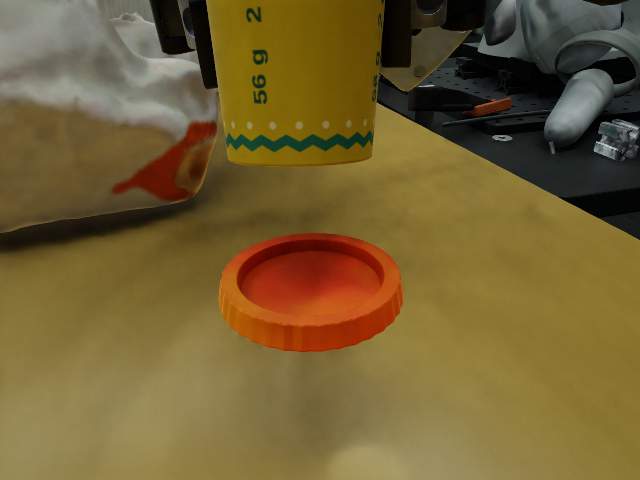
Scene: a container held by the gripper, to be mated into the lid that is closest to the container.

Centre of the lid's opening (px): x=310, y=272
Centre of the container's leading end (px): x=300, y=158
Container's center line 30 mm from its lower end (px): x=296, y=25
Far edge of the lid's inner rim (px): x=309, y=239
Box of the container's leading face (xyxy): [227, 151, 372, 167]
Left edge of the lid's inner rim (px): x=237, y=274
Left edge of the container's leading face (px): x=228, y=159
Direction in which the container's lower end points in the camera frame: [0.02, 0.97, 0.26]
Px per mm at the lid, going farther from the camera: 1.9
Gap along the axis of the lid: 32.0 mm
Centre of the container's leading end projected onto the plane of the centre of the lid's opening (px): x=304, y=272
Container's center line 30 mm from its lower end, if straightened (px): x=295, y=25
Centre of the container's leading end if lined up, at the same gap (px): x=307, y=158

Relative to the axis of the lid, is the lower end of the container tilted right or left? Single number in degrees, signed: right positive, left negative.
-1

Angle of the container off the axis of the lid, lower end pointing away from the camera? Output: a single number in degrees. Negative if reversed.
-12

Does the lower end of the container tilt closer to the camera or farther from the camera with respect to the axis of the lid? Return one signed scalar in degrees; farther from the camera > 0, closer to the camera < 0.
-12

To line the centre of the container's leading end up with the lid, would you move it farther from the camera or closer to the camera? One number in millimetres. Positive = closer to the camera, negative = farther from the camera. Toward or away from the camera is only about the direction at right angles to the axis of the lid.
0.1

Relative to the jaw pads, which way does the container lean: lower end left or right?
Left

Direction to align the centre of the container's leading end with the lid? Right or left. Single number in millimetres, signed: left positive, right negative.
-1.6
